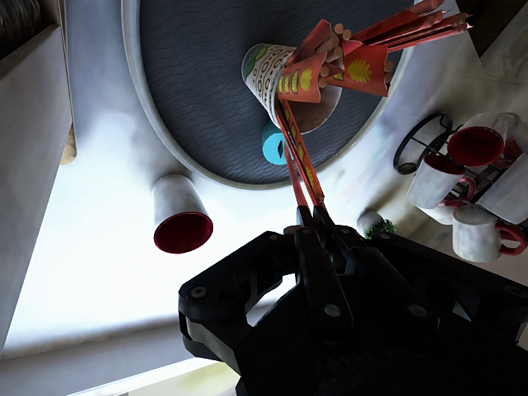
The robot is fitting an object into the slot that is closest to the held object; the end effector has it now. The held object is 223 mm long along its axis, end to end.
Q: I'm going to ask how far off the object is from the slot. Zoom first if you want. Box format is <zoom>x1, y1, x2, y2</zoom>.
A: <zoom>230, 110, 330, 210</zoom>
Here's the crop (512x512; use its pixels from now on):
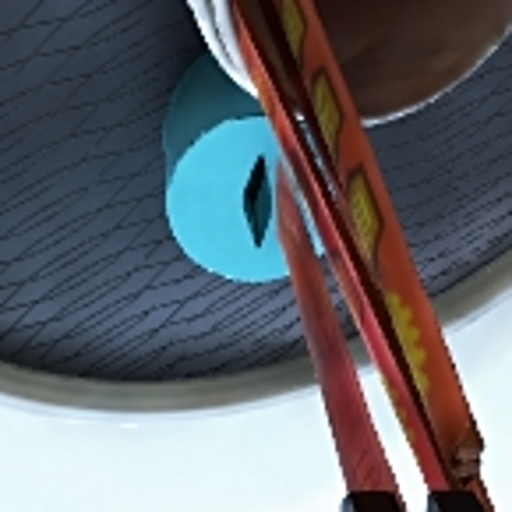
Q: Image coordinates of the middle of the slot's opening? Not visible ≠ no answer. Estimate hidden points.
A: (257, 202)
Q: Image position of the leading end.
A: (276, 196)
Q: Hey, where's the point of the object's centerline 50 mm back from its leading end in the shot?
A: (294, 253)
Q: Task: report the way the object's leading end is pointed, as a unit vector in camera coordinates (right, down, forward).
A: [-0.01, -0.48, 0.88]
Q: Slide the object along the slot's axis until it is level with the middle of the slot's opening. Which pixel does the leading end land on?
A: (275, 190)
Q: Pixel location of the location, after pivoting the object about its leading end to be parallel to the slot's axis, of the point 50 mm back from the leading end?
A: (291, 281)
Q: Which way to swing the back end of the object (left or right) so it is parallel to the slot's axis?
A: left
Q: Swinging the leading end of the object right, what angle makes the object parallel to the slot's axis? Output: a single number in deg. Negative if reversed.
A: 2.2
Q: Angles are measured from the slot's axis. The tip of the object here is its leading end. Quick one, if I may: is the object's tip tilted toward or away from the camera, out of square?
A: Away
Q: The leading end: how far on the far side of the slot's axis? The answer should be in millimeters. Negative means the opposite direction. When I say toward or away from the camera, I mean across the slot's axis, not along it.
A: -3
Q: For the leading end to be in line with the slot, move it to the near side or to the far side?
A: far side
